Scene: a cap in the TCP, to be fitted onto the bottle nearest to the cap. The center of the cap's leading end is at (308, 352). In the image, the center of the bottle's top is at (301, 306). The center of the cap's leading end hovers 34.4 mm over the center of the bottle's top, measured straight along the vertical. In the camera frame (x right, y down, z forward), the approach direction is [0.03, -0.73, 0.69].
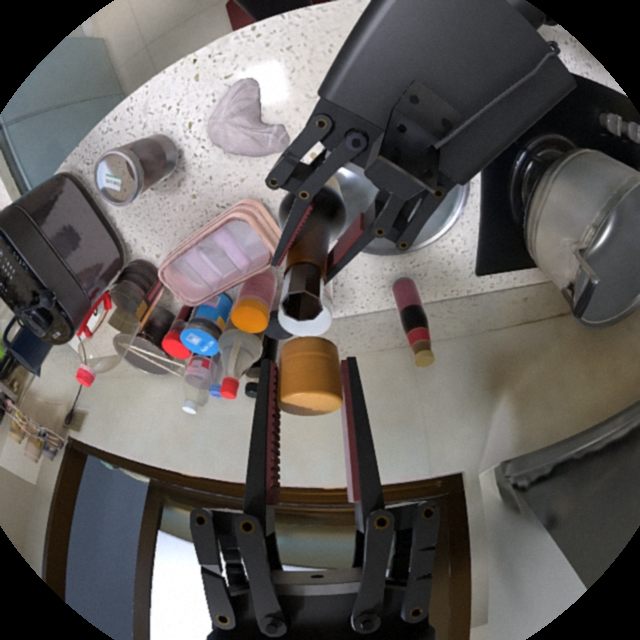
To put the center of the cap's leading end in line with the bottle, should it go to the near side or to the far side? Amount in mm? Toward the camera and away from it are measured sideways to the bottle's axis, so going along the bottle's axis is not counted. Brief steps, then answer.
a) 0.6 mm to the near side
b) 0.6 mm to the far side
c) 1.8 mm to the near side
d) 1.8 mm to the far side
Leading end at (308, 352), bottle at (301, 306)
Gap along the axis ≈ 34.4 mm
Pushed straight on, it lands at (311, 310)
Its miss has a component of 2.0 px to the far side
Scale that way ≈ 1.11 px/mm
Offset = 2.0 / 1.11 = 1.8 mm
So: c

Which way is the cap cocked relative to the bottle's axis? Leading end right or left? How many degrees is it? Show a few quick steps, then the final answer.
Leading end at (308, 352)
30 mm back along its center line: (310, 402)
If it were straight, that would be at (305, 401)
The difference has a component of 4.8 px right
At about 2.0 px/mm, that's 4.8 / 2.0 = 2.4 mm
Its back end leans asin(2.4 / 30) = 5° that way, so its leading end points left
So: Left, 5°

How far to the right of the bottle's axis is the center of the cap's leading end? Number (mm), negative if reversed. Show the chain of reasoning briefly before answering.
Leading end at (308, 352), bottle at (301, 306)
Gap along the axis ≈ 34.4 mm
Pushed straight on, it lands at (311, 310)
Its miss has a component of 10.8 px right
Scale that way ≈ 1.55 px/mm
Offset = 10.8 / 1.55 = 7.0 mm
So: 7.0

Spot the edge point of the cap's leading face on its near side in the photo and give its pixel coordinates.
(311, 335)

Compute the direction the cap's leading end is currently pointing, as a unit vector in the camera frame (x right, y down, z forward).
[-0.05, -0.77, 0.63]
